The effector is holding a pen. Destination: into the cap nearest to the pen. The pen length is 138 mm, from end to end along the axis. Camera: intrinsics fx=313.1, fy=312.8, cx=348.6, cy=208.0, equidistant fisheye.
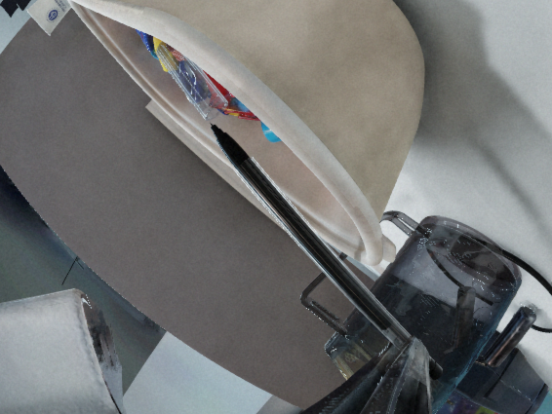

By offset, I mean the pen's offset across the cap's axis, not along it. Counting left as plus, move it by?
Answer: -4.4 mm
